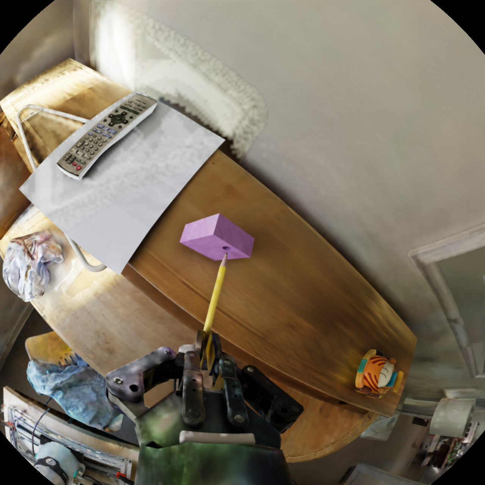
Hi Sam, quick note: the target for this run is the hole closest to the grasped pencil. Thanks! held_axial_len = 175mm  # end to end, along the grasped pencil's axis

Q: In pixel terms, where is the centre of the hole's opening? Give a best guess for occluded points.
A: [228, 248]
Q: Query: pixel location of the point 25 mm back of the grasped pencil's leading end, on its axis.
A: [220, 275]
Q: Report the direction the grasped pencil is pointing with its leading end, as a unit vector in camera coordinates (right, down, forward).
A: [0.22, -0.90, 0.38]
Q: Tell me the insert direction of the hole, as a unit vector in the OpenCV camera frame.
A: [0.20, -0.90, 0.39]
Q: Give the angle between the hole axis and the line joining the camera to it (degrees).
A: 69.6 deg
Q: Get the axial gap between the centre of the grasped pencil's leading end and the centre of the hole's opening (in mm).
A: 3.8 mm
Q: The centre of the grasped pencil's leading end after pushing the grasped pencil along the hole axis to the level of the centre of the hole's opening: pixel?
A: [227, 249]
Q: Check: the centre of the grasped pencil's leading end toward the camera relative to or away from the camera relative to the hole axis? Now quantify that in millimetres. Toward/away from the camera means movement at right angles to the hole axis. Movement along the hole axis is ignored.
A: Unclear from this view: probably between 5.0 mm toward and 8.0 mm away. A closer look or another angle would help.
